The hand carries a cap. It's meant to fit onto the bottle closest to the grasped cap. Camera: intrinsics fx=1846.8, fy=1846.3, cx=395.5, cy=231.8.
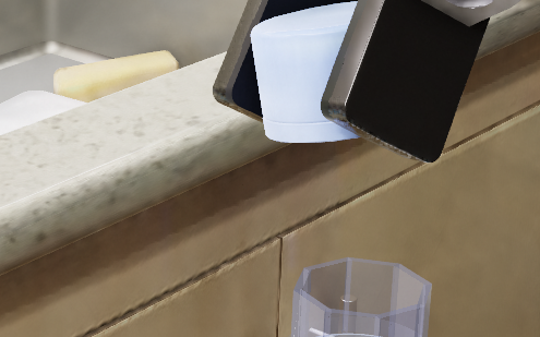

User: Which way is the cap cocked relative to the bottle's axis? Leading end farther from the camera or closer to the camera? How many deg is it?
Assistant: Closer, 9°
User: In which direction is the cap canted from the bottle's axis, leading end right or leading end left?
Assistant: Right
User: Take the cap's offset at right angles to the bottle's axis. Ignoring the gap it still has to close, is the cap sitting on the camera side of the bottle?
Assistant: No
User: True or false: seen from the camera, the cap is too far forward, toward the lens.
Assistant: False
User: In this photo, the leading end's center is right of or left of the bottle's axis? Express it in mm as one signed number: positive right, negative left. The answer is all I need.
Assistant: -3.7
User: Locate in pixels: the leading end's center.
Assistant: (352, 121)
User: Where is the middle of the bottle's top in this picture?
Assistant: (363, 286)
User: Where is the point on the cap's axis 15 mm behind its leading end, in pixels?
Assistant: (338, 35)
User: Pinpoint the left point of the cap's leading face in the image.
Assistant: (265, 134)
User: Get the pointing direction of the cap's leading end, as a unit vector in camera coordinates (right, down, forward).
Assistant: [0.15, 0.96, 0.25]
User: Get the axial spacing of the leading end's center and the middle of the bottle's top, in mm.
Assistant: 28.7 mm
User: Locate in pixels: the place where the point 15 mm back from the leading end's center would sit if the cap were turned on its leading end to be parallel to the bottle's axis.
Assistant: (357, 37)
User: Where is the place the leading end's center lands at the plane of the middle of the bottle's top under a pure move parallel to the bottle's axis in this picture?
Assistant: (343, 273)
